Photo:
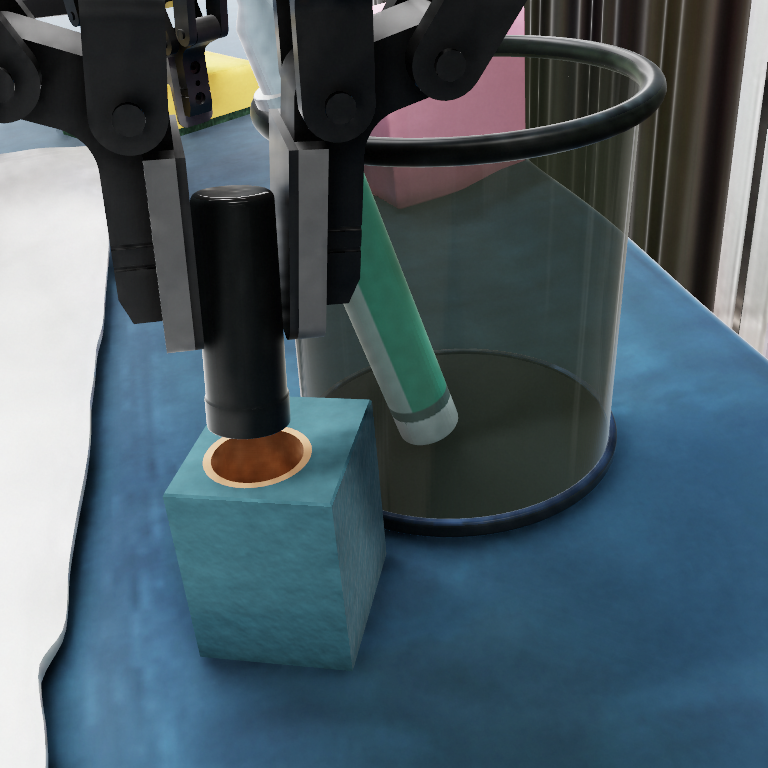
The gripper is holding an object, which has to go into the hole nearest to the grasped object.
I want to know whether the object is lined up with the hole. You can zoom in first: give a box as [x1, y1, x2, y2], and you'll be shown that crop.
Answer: [60, 120, 520, 580]
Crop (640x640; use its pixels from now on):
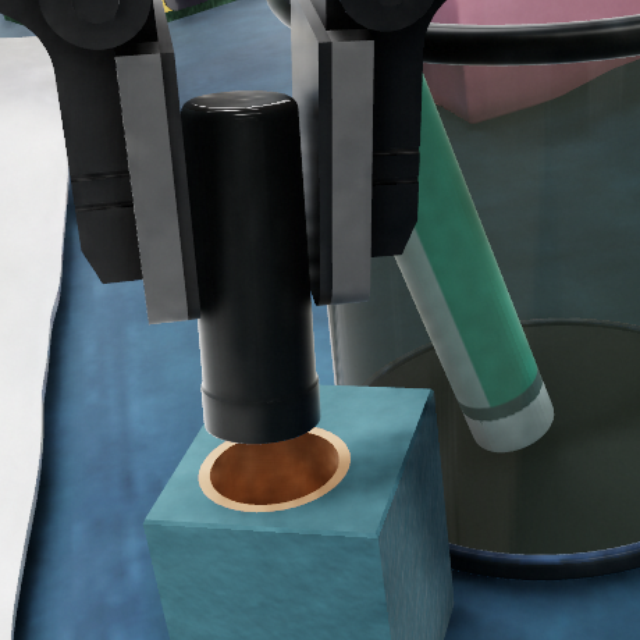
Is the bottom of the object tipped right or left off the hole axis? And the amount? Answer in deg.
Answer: Left, 5 degrees
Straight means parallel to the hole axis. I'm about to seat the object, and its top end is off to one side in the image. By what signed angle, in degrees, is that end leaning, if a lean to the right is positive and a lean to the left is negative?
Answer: 5°
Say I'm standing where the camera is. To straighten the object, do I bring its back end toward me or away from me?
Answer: Toward
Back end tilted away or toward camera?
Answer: away
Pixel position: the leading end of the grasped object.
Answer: (263,421)
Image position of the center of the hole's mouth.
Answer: (274,466)
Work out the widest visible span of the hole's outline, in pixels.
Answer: 131 px
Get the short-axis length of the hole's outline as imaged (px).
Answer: 72 px
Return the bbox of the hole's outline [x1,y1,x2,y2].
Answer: [209, 430, 339, 505]
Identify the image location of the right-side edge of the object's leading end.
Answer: (320,416)
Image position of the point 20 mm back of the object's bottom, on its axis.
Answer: (252,283)
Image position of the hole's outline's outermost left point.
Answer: (209,477)
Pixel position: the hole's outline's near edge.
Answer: (281,503)
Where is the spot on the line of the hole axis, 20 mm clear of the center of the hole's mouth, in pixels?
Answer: (253,343)
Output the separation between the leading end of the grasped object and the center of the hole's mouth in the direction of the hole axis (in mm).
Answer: 7.6 mm
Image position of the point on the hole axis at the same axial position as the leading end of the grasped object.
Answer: (267,421)
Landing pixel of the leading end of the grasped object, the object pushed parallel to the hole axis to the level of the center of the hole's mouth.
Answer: (270,466)
